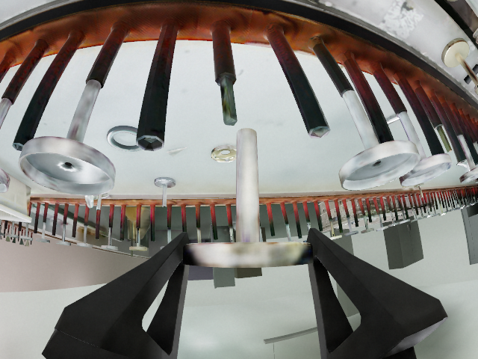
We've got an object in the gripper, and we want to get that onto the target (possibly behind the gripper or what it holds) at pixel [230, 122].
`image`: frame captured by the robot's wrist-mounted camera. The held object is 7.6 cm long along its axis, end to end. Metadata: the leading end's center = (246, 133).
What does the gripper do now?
Tilt the object's rear end 5° right, pivoting on its leading end. Move the object 9.3 mm left and 1.6 mm to the far side. Then push it straight on.
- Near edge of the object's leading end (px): (246, 128)
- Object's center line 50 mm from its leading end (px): (247, 215)
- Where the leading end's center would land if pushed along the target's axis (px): (244, 119)
